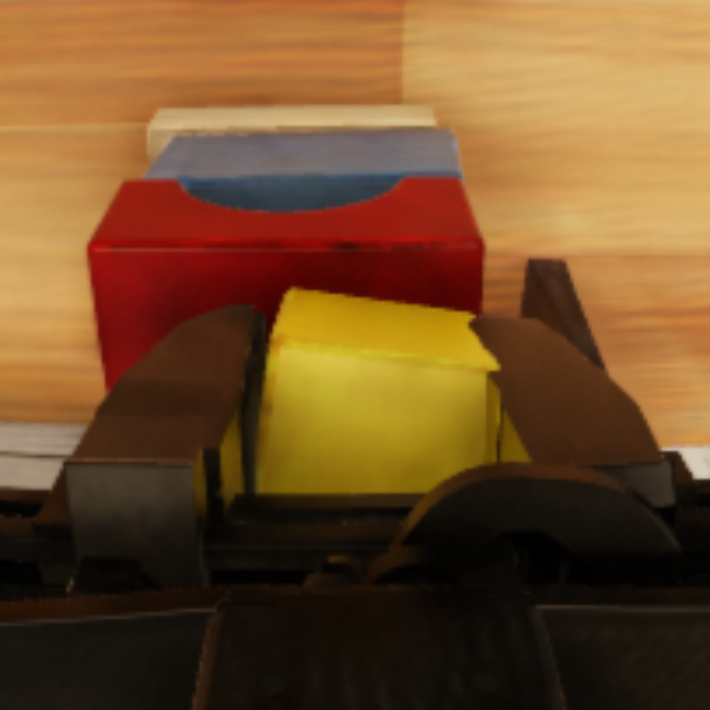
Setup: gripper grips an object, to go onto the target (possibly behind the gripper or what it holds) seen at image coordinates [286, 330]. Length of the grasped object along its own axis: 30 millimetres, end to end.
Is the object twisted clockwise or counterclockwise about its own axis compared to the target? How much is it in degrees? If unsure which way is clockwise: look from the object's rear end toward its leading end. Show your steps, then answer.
Across its leading end, its midline runs from (273, 379) to (461, 405)
Matched to the target, that would run from (272, 393) to (462, 391)
So it's rolled about 9° clockwise
Final answer: Clockwise, 9°

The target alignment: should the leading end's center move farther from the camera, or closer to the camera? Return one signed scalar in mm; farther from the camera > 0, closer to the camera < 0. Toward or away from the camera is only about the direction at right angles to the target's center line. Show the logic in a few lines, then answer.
Leading end at (367, 392), target at (286, 330)
Gap along the axis ≈ 7.1 mm
Pushed straight on, it lands at (366, 369)
Its miss has a component of 37.0 px farther from the camera
Scale that way ≈ 5.58 px/mm
Offset = 37.0 / 5.58 = 6.6 mm
Final answer: -6.6

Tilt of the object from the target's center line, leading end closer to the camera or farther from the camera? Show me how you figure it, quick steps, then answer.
Leading end at (367, 392)
20 mm back along its center line: (370, 436)
If it were straight, that would be at (371, 470)
The difference has a component of 31.3 px closer to the camera
At about 6.09 px/mm, that's 31.3 / 6.09 = 5.1 mm
Its rear end leans asin(5.1 / 20) = 15° that way, so its leading end points farther from the camera
Final answer: Farther

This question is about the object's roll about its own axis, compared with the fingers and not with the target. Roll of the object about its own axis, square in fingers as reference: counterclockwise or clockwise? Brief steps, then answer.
Across its leading end, its midline runs from (273, 379) to (461, 405)
Square in the fingers, that would run from (272, 393) to (462, 390)
So it's rolled about 9° clockwise
Final answer: Clockwise

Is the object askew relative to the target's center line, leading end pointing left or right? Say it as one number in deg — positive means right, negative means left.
1
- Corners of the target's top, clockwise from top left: (83, 242), (487, 238), (477, 408), (106, 410)
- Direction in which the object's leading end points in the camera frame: [-0.02, -0.13, 0.99]
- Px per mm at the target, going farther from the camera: 5.7
